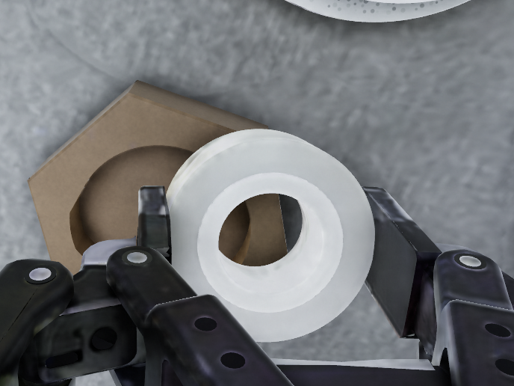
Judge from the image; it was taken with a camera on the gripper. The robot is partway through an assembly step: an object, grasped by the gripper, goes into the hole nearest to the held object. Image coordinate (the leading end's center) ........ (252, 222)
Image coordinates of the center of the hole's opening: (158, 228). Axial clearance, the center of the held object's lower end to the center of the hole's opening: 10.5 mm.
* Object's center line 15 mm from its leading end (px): (262, 238)
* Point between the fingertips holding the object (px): (257, 213)
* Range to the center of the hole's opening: 18.9 cm
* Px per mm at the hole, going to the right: 3.2
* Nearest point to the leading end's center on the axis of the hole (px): (154, 244)
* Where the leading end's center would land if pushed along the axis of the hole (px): (251, 207)

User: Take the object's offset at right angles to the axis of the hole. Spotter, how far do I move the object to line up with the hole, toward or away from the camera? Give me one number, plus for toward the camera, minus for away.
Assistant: -11.2 mm

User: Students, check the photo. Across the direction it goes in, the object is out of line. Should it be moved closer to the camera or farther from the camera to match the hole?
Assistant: Farther

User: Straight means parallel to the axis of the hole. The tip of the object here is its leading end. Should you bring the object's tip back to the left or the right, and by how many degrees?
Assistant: The right, 8°

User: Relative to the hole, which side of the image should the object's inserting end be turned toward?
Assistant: Right

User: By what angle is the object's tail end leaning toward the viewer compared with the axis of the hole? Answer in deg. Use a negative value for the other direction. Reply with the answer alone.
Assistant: 11

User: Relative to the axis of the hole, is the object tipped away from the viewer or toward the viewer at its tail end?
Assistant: Toward
